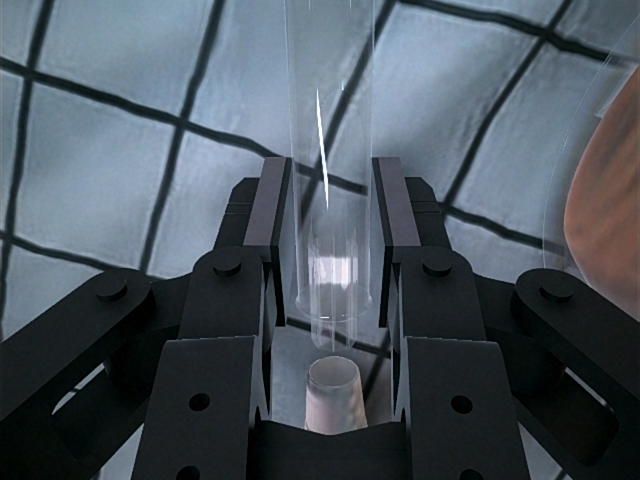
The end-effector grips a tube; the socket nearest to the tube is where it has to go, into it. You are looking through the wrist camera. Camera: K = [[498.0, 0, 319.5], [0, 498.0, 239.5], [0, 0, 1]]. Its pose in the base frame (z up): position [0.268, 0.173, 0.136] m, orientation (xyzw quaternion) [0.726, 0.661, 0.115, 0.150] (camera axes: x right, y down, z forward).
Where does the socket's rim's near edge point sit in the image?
(334,386)

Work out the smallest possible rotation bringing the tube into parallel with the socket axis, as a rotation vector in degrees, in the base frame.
[0, -2, 2]

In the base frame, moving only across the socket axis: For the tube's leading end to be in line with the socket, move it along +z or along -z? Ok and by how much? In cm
+z, 0.36 cm

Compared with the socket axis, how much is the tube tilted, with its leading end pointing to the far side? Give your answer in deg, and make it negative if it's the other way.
+2.0

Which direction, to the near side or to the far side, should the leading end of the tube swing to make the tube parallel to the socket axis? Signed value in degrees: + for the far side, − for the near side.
-2.0

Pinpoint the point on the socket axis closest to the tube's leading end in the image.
(332,345)

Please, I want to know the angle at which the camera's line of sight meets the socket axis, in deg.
52.5 degrees

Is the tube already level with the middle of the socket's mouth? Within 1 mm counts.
No

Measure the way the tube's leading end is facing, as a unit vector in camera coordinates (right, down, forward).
[0.02, 0.91, 0.42]

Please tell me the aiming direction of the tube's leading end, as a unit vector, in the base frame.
[1.00, -0.08, -0.05]

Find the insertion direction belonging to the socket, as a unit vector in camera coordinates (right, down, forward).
[0.05, 0.92, 0.39]

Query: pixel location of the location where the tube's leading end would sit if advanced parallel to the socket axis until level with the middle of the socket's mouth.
(335,363)

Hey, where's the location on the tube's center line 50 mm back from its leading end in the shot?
(331,167)

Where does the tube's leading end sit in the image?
(334,338)

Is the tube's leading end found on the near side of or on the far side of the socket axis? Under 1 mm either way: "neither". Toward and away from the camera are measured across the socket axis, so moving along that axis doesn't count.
Far side

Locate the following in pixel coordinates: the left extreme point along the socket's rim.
(309,372)

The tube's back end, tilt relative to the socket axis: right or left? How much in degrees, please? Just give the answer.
Right, 1.4 degrees

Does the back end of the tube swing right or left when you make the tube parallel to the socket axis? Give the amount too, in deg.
Left, 1.4 degrees

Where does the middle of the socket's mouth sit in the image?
(333,371)

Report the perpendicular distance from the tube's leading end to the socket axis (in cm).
0.36 cm
